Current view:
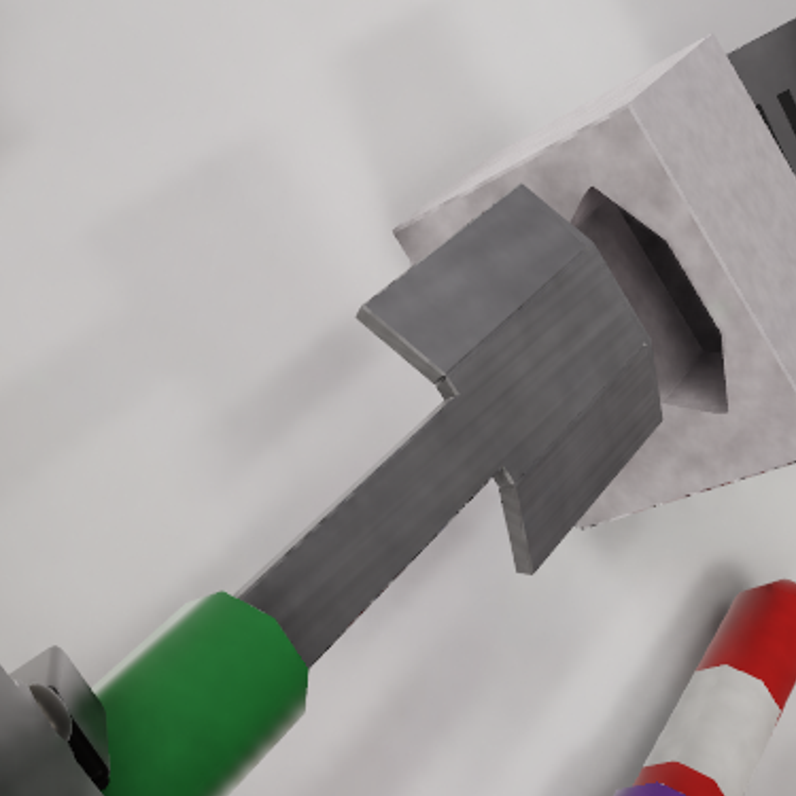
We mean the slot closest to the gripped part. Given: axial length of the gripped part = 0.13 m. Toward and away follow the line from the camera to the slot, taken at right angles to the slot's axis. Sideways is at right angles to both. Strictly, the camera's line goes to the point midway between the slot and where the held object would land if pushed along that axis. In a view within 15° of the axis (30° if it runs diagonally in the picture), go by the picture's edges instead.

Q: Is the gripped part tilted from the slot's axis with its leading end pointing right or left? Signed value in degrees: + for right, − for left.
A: 1
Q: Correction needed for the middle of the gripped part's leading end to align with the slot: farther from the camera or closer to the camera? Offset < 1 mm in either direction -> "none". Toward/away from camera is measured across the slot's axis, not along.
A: Farther
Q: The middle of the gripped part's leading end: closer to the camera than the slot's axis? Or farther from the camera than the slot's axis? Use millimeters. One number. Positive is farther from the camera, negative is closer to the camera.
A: -8
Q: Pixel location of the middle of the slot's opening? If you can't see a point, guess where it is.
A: (651, 305)
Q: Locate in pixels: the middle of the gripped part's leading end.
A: (585, 306)
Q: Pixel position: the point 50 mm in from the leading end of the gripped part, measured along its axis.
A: (383, 501)
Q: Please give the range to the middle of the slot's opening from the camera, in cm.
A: 22.8 cm
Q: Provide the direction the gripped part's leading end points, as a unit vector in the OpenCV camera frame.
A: [0.49, -0.46, 0.74]
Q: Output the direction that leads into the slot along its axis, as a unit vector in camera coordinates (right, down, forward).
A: [0.47, -0.47, 0.75]
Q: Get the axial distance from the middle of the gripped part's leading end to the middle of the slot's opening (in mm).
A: 22 mm
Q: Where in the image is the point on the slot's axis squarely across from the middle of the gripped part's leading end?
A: (588, 375)
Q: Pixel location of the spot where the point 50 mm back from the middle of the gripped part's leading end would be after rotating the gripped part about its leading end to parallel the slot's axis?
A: (391, 506)
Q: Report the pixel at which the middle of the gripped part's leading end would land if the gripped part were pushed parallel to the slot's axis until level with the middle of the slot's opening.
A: (650, 240)
